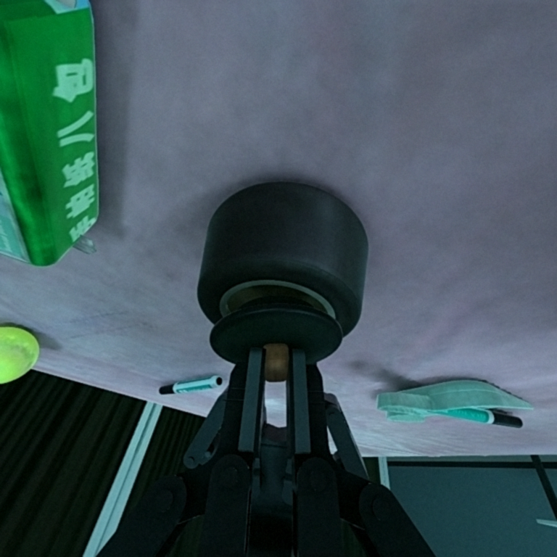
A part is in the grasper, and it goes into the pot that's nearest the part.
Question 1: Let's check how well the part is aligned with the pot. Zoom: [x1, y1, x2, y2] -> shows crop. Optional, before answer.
[180, 200, 400, 420]
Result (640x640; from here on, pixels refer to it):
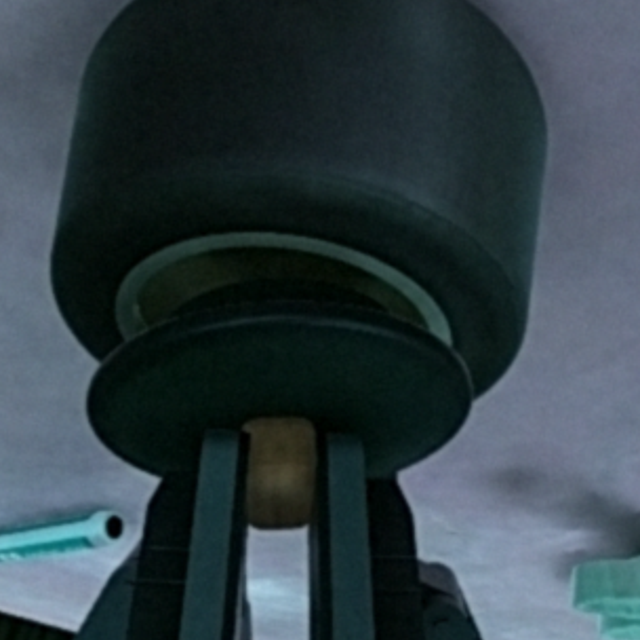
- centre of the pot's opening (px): (280, 341)
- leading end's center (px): (278, 349)
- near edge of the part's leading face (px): (288, 276)
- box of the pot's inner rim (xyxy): [133, 247, 432, 411]
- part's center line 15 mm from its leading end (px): (281, 433)
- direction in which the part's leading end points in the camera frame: [-0.03, -0.77, 0.64]
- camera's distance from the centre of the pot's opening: 14.0 cm
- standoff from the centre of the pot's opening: 0.0055 m
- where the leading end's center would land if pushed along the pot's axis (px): (282, 322)
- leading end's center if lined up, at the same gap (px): (276, 367)
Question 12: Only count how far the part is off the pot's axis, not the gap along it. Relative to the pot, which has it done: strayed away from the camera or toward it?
toward
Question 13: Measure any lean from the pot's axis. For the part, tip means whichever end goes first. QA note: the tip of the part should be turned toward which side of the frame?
Right
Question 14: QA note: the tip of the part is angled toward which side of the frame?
Left
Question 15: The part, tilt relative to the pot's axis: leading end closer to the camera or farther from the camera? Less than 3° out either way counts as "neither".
neither
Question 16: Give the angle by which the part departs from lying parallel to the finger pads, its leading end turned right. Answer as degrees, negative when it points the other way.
-3
